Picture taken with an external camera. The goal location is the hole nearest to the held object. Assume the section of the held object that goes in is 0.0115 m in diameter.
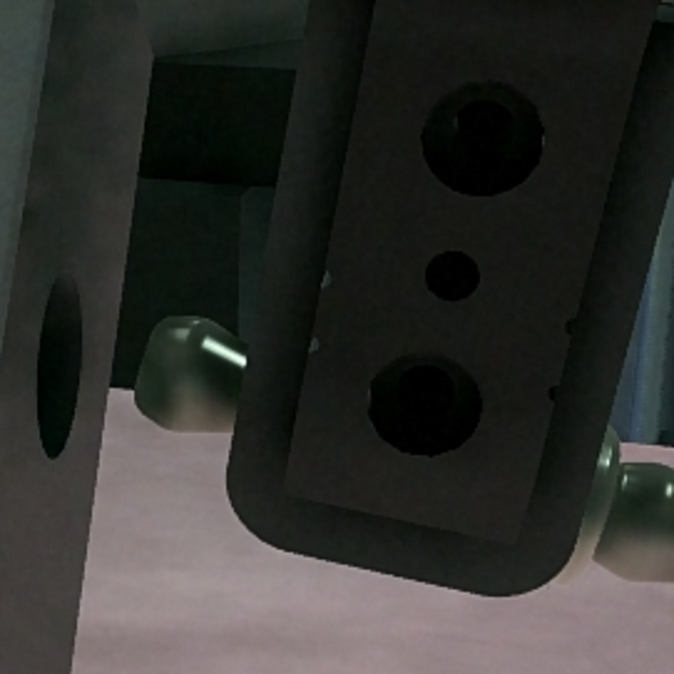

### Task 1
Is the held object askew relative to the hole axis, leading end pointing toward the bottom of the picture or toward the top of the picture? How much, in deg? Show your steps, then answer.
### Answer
Leading end at [144, 361]
30 mm back along its center line: [567, 489]
If it were straight, that would be at [589, 393]
The difference has a component of 98.4 px toward the bottom of the picture
At about 14.91 px/mm, that's 98.4 / 14.91 = 6.6 mm
Its tail end leans asin(6.6 / 30) = 13° that way, so its leading end points toward the top of the picture
Answer: 13 degrees up
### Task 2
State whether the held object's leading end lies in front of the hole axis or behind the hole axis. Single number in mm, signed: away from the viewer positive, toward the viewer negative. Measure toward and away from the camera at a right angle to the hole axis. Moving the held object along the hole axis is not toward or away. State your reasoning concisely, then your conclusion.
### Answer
Leading end at [144, 361], hole at [60, 364]
Gap along the axis ≈ 5.6 mm
Pushed straight in, it lands at [66, 356]
Its miss has a component of 5.7 px away from the viewer
Scale that way ≈ 3.22 px/mm
Offset = 5.7 / 3.22 = 1.8 mm
Answer: 1.8
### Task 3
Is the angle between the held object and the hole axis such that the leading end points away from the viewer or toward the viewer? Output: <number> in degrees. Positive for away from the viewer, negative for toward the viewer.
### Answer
-6
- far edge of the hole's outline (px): [81, 365]
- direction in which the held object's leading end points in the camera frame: [-0.94, -0.29, 0.16]
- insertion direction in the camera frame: [-0.96, -0.07, 0.26]
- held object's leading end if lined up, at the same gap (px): [139, 370]
